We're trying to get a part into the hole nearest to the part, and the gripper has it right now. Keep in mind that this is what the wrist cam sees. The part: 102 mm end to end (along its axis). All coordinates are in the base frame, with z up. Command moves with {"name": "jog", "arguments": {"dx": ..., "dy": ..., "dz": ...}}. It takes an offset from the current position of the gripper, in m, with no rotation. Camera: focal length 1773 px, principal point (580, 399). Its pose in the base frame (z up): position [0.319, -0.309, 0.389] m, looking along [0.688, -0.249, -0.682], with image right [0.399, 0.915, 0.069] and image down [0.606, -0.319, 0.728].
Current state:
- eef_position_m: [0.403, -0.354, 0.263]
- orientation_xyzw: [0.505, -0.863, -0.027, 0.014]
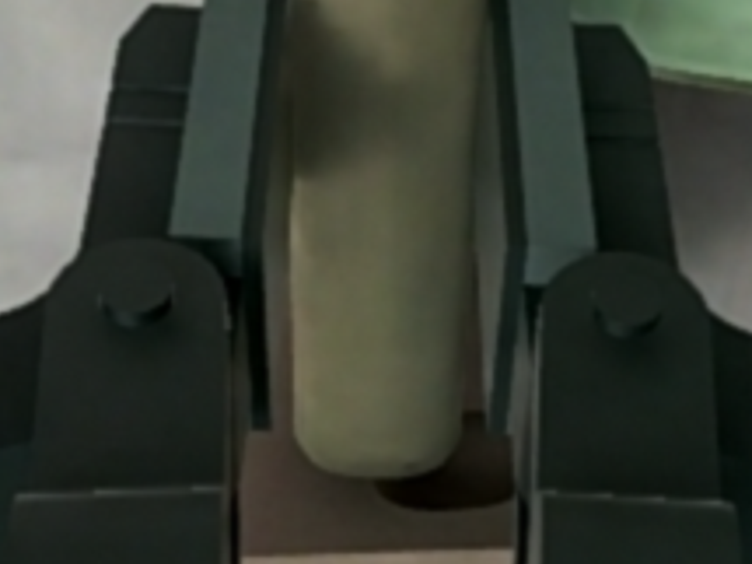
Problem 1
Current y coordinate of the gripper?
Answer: -0.354 m
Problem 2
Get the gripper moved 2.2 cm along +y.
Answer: {"name": "jog", "arguments": {"dx": 0.000, "dy": 0.022, "dz": 0.000}}
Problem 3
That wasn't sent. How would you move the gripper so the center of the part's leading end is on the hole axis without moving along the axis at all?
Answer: {"name": "jog", "arguments": {"dx": 0.003, "dy": 0.008, "dz": 0.003}}
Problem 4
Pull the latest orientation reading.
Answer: [0.505, -0.863, -0.027, 0.014]
